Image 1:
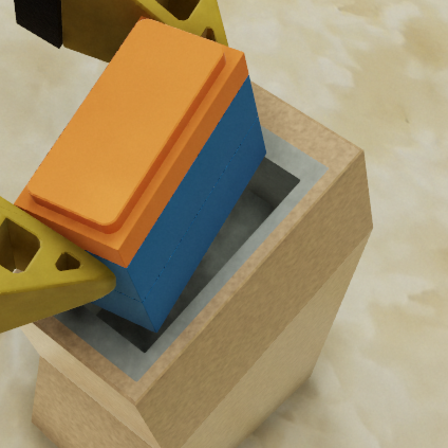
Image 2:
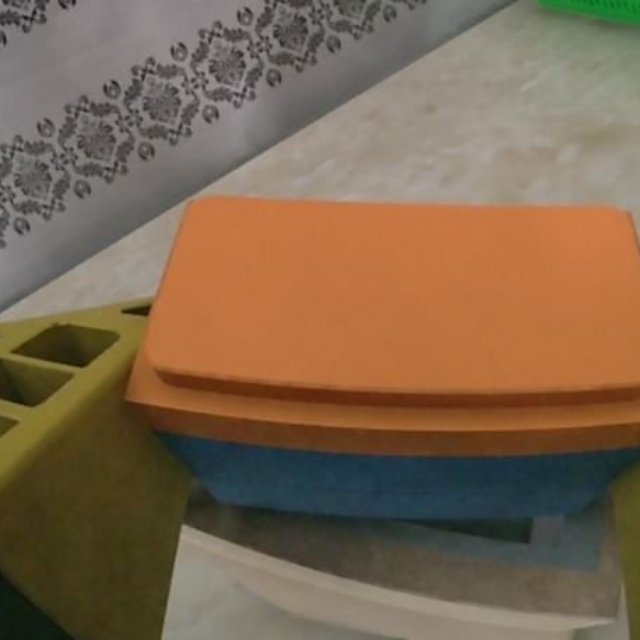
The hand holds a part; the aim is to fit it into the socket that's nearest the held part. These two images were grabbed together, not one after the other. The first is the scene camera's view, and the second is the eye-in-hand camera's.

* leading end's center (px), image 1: (166, 220)
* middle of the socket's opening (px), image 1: (178, 232)
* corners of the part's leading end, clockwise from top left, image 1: (174, 117), (267, 152), (156, 333), (62, 289)
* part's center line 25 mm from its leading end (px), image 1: (148, 174)
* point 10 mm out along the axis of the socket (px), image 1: (171, 215)
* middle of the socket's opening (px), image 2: (400, 430)
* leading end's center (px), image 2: (400, 438)
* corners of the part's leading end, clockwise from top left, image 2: (245, 354), (561, 363), (577, 513), (217, 501)
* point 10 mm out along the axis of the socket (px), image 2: (402, 412)
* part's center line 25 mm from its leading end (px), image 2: (403, 384)
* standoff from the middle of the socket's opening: 4.4 mm
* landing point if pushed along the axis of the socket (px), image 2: (399, 445)
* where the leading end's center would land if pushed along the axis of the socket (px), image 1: (169, 228)
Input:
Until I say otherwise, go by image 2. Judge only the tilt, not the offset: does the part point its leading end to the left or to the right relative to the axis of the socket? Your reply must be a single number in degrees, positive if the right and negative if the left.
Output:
0.7
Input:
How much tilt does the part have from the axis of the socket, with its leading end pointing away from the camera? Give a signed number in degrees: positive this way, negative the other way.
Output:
-0.3
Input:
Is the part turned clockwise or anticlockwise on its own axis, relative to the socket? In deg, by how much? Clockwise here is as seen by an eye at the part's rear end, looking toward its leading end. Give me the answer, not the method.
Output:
11.8 degrees anticlockwise
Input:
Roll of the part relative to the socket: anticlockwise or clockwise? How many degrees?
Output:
11.8 degrees anticlockwise
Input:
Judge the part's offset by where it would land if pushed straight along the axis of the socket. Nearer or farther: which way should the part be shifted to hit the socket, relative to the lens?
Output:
Farther
